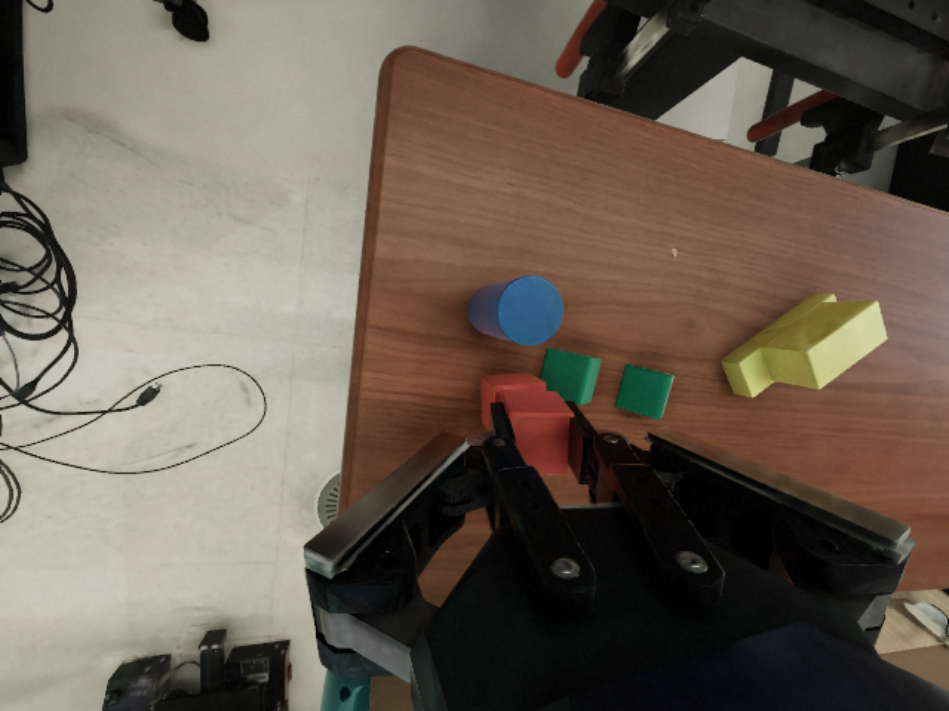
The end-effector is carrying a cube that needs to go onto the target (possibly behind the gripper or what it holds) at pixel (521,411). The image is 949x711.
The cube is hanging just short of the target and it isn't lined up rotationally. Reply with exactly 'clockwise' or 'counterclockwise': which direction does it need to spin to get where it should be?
counterclockwise
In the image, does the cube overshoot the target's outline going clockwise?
Yes.
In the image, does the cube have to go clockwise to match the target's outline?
No.
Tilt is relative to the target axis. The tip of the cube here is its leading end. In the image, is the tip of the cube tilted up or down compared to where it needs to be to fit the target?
up
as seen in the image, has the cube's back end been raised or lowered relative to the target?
it's been lowered.
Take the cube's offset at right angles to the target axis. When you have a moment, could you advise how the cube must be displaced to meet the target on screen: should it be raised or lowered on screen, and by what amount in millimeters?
Raised, 1.4 mm
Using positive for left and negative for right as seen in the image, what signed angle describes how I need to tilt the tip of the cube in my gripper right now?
11°
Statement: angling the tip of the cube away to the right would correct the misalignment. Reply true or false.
false
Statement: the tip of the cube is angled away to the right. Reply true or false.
true
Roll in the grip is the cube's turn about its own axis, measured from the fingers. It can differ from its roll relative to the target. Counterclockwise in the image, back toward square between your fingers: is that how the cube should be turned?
Yes
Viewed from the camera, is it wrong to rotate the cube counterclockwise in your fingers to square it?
No
